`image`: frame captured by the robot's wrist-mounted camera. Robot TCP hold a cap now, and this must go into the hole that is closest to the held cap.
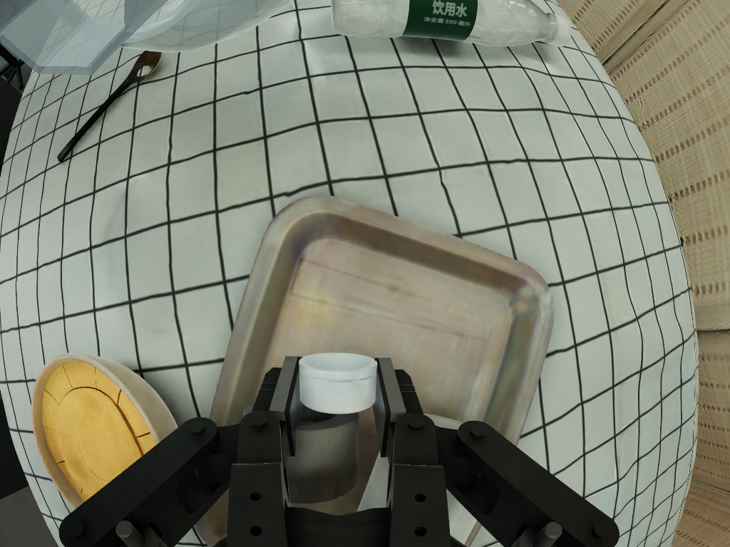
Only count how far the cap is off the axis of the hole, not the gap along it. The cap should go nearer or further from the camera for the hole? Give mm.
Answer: Further, 8.2 mm.
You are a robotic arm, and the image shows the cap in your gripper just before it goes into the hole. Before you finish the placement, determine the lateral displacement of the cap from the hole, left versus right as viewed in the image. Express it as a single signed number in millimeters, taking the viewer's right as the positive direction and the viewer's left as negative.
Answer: +15.2 mm
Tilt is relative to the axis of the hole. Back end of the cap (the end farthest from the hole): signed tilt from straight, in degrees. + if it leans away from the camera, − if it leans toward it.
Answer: -6°
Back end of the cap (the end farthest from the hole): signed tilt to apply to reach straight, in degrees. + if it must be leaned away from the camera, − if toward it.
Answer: 6°
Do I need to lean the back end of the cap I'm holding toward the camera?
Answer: No.
